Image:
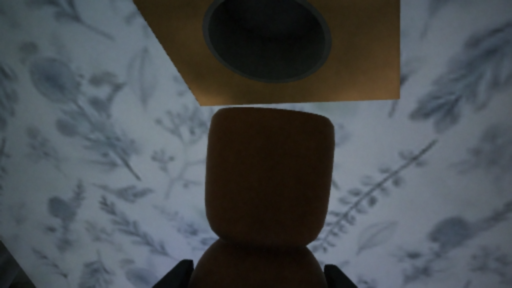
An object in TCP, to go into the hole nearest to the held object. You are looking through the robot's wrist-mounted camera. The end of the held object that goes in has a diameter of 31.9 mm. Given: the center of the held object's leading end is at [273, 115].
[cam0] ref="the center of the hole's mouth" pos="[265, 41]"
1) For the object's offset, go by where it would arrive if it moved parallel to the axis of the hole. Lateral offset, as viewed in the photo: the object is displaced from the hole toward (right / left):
Right
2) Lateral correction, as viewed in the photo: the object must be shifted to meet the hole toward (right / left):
Left
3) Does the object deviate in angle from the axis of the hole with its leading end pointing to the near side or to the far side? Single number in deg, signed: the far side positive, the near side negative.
-28
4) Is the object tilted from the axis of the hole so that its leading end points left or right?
Left
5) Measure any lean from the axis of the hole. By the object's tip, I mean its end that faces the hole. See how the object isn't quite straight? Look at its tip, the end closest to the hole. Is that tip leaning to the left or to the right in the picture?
Left
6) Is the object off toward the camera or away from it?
away
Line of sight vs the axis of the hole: 46°
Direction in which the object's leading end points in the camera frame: [0.08, -1.00, 0.04]
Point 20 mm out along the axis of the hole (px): [253, 96]
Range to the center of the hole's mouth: 11.8 cm
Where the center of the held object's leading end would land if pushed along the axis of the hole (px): [286, 48]
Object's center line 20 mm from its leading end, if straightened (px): [259, 185]
